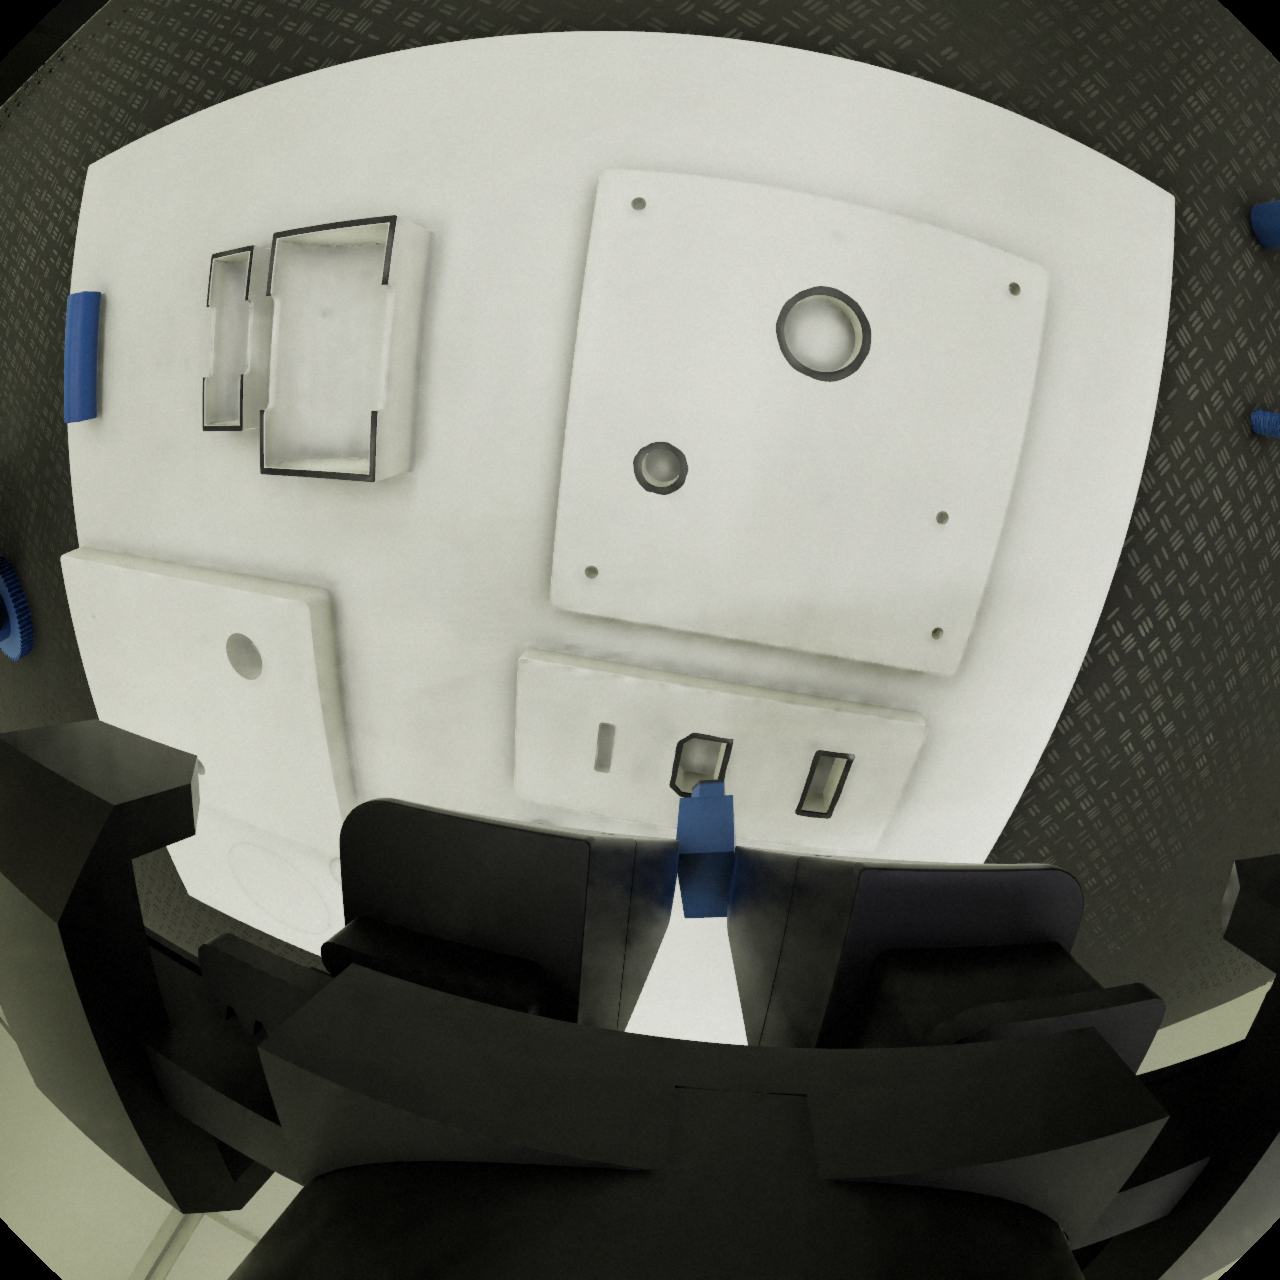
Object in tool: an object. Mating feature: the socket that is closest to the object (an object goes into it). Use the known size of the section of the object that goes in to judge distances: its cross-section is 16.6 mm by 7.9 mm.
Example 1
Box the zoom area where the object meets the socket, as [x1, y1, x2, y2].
[550, 620, 870, 940]
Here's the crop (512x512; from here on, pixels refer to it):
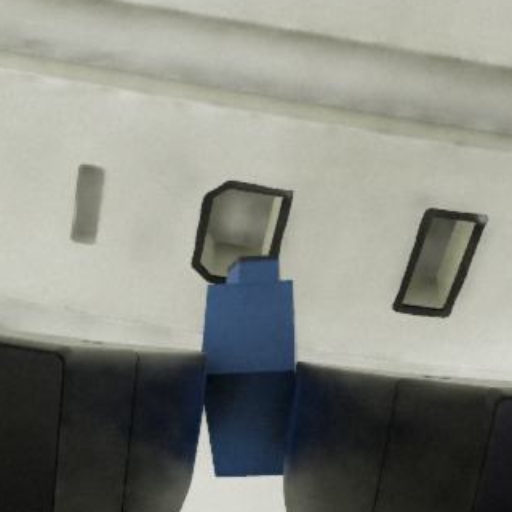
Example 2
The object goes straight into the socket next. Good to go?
No. Twist the object 16° clockwise, as seen from its back end. Move the object 3 mm left and 6 mm to the far side. Then guide it straight in.
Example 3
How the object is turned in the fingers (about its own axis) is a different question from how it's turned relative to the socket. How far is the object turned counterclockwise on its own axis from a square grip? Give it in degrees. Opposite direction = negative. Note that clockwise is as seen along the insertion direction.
10
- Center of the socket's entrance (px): (239,237)
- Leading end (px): (256,298)
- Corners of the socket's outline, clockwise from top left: (215,186), (283,197), (261,285), (197,274)
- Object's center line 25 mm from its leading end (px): (253,418)
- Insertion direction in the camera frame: [0.12, -0.40, 0.91]
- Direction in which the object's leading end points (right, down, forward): [0.11, -0.42, 0.90]
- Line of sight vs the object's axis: 41°
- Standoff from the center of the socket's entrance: 24 mm
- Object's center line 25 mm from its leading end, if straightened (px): (252,415)
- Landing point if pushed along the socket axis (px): (259,211)
